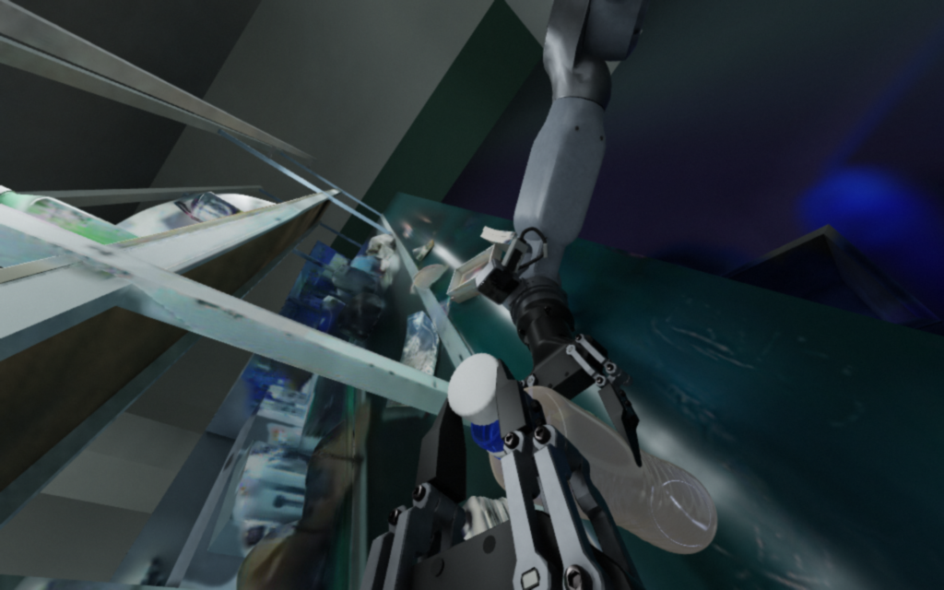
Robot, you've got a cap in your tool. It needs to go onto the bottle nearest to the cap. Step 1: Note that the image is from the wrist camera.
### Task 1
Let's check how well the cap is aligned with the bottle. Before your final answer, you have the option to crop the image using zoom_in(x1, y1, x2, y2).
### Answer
zoom_in(430, 310, 600, 480)
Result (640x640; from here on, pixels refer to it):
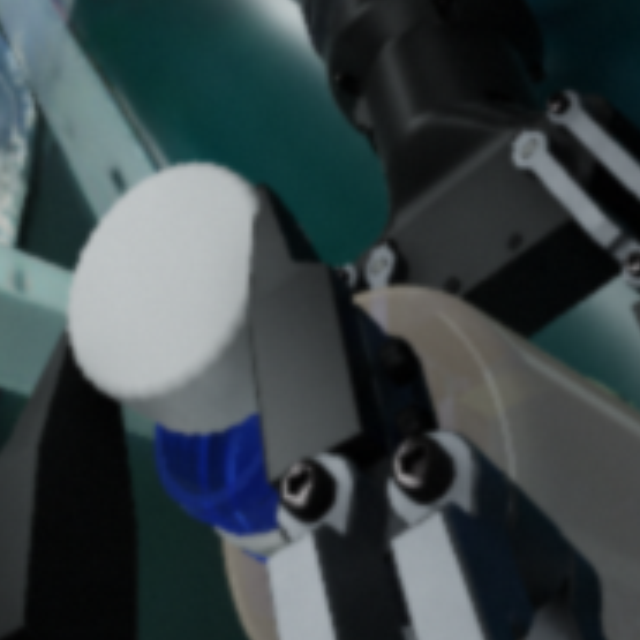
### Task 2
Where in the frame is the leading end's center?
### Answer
(218, 312)
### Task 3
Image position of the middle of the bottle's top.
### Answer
(217, 407)
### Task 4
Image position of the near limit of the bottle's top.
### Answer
(274, 438)
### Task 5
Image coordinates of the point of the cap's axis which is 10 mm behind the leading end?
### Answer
(179, 286)
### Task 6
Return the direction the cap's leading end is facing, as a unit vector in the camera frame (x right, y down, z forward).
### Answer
[0.61, 0.56, 0.57]
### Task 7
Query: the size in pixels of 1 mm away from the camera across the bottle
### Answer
4.0
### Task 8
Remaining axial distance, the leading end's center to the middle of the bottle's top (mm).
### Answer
8.5 mm
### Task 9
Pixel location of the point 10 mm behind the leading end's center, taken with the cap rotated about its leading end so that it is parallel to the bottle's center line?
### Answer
(169, 287)
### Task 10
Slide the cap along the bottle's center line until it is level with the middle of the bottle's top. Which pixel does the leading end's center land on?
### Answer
(258, 333)
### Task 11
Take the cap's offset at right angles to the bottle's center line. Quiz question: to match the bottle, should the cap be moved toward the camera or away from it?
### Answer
Away from it
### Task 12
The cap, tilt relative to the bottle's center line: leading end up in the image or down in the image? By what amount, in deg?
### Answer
down, 4.3°
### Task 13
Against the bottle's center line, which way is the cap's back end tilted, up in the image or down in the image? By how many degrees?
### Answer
up, 4.3°
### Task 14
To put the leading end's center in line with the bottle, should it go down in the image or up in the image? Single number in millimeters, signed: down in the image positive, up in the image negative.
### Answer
12.7
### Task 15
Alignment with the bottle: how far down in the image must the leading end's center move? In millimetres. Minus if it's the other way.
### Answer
12.7
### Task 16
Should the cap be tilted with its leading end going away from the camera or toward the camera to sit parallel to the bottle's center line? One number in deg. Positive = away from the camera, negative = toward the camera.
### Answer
-11.6
